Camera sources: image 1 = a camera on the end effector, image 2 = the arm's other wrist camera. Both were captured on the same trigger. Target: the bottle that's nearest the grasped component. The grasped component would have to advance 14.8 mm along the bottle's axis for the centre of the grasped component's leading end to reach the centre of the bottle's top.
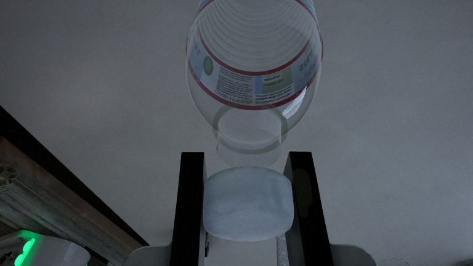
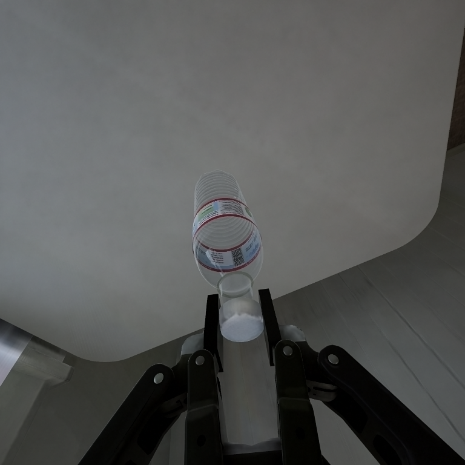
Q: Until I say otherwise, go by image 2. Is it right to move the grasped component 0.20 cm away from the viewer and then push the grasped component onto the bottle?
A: Not yet. Tilt the grasped component's back end 4° to the right and 5° away from the viewer, pivoting on its leading end. Then make that move, and push it straight on.
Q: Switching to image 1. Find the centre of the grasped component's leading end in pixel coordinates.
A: [246, 190]
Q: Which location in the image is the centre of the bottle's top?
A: [248, 150]
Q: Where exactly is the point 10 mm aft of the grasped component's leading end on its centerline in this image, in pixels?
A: [247, 220]
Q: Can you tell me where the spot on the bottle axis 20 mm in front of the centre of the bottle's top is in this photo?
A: [246, 200]
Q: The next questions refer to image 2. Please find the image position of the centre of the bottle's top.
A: [237, 296]
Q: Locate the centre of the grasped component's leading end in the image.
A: [240, 312]
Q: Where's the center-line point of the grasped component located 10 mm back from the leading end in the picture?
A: [241, 326]
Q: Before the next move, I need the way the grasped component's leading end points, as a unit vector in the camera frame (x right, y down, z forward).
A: [-0.05, -0.49, 0.87]
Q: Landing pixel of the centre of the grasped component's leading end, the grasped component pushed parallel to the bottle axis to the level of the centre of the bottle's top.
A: [236, 294]
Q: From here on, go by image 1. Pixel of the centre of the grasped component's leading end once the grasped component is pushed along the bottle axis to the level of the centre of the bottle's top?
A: [248, 154]
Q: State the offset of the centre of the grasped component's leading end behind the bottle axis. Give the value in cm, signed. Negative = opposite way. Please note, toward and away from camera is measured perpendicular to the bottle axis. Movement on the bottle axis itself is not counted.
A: 0.20
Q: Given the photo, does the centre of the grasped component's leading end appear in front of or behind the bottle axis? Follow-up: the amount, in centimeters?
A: 0.20 cm behind
